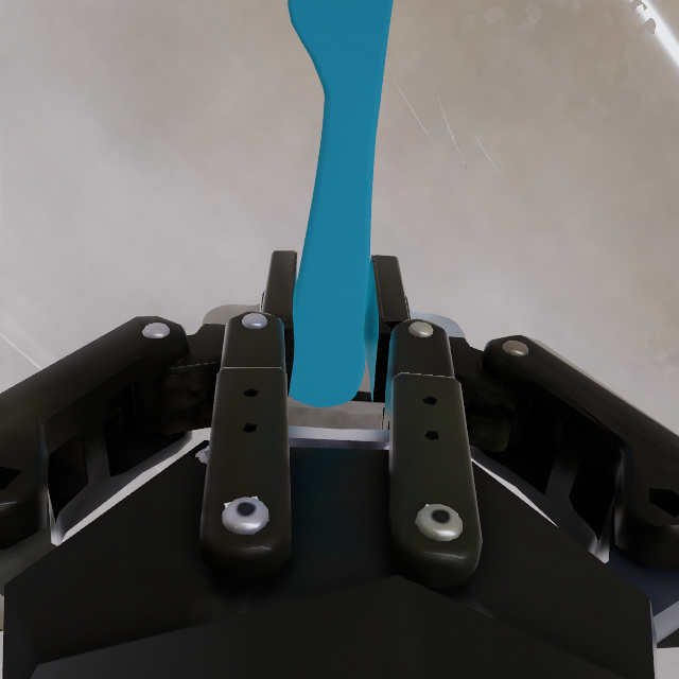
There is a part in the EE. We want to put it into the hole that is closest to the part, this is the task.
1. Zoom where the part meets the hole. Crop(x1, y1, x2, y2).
crop(60, 120, 480, 540)
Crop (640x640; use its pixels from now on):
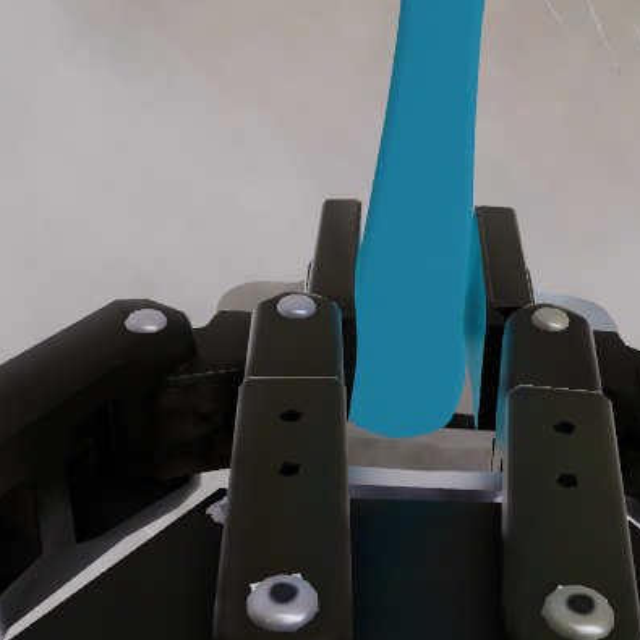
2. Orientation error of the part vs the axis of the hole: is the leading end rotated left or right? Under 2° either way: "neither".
neither
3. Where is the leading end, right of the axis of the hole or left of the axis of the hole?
Left
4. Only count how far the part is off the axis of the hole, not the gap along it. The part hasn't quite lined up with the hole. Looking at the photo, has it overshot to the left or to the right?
It has overshot to the left.
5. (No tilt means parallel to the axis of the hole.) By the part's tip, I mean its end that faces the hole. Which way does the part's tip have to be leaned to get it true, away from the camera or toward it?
Toward
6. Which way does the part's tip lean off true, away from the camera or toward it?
Away
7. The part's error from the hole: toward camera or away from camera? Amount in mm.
Toward camera, 11.8 mm.
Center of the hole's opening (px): (426, 418)
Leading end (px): (394, 431)
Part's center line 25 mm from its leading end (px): (406, 325)
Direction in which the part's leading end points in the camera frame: [-0.10, 0.83, 0.55]
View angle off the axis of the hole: 67°
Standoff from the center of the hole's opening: 1.6 mm
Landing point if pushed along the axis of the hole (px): (394, 439)
